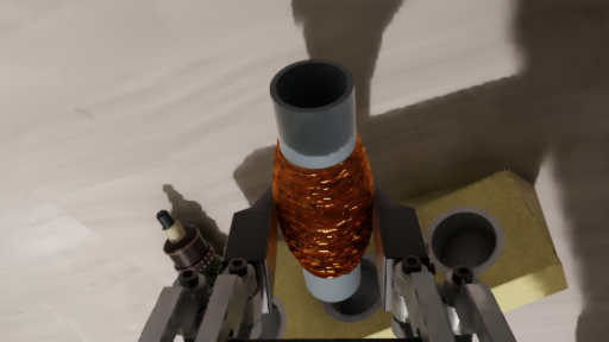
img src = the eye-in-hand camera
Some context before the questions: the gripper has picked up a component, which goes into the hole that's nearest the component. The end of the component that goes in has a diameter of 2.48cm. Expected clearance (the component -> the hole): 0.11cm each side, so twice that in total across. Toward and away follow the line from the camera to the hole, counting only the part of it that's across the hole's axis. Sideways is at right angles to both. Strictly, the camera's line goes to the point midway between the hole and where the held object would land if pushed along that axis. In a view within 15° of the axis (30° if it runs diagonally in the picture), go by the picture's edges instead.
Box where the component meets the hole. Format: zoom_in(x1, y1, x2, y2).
zoom_in(140, 2, 480, 342)
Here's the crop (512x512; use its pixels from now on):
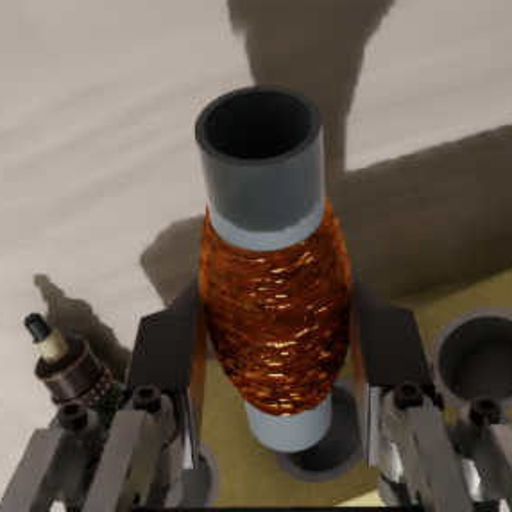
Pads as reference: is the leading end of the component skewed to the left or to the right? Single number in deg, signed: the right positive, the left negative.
2
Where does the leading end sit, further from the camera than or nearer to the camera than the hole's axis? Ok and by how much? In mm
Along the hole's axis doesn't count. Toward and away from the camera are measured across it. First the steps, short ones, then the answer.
Leading end at [289, 413], hole at [321, 427]
Gap along the axis ≈ 7.2 mm
Pushed straight in, it lands at [299, 422]
Its miss has a component of 18.7 px further from the camera
Scale that way ≈ 2.87 px/mm
Offset = 18.7 / 2.87 = 6.5 mm
Answer: Further, 6.5 mm
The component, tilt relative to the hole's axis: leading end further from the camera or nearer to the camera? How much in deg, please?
Further, 10 degrees
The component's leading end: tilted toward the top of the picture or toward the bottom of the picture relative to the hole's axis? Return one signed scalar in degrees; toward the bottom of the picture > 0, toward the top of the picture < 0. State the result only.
20
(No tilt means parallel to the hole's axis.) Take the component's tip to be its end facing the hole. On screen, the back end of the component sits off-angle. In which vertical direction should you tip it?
Down
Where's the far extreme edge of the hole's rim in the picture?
[293, 401]
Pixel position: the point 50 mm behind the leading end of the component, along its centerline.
[278, 309]
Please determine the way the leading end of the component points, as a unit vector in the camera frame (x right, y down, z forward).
[0.09, 0.67, 0.74]
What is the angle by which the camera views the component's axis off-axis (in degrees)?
31 degrees
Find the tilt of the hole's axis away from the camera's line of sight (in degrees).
32 degrees
